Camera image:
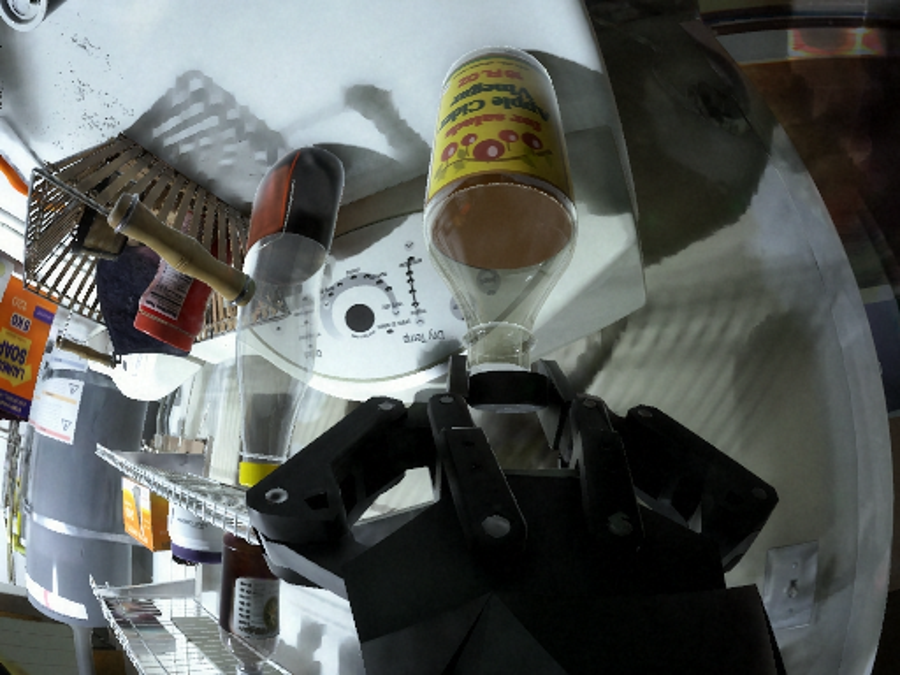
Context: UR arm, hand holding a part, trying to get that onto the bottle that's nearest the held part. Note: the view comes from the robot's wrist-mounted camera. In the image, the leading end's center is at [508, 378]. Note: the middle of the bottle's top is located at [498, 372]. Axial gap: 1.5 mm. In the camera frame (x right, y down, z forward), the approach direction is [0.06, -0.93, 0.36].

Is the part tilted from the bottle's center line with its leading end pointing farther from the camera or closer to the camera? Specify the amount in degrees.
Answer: closer, 4 degrees
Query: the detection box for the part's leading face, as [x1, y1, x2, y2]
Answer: [469, 369, 548, 385]
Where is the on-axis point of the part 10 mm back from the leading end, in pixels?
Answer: [508, 404]
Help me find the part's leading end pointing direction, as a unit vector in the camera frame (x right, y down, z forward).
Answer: [0.05, -0.95, 0.29]
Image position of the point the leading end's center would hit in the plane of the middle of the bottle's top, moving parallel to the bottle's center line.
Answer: [508, 374]
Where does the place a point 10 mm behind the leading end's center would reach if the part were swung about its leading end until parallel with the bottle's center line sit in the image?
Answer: [508, 403]
